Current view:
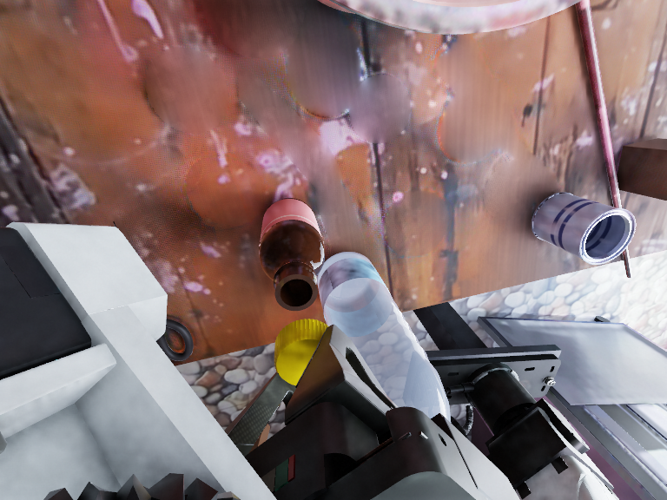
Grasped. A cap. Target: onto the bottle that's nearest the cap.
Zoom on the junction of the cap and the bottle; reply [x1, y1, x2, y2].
[200, 210, 370, 380]
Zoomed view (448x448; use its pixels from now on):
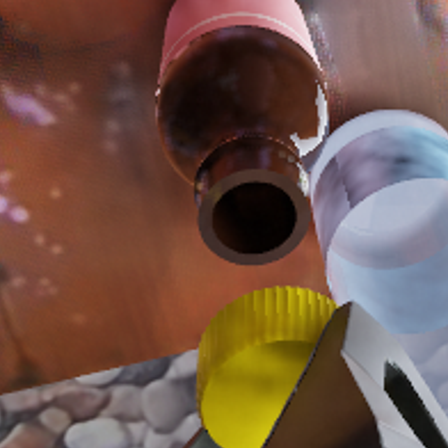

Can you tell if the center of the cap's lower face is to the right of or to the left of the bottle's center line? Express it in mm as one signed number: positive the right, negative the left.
+2.2

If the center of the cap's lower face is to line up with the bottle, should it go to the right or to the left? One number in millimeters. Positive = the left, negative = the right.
+2.2

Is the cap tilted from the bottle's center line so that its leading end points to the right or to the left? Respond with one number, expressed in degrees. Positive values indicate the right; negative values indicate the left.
+2

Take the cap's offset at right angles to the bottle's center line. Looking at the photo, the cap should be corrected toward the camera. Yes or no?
Yes

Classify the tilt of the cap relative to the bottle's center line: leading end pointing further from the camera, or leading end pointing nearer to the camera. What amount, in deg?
0°
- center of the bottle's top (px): (254, 218)
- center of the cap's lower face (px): (279, 352)
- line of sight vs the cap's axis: 40°
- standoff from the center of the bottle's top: 33.5 mm
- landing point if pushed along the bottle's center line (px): (268, 255)
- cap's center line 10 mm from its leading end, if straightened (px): (283, 388)
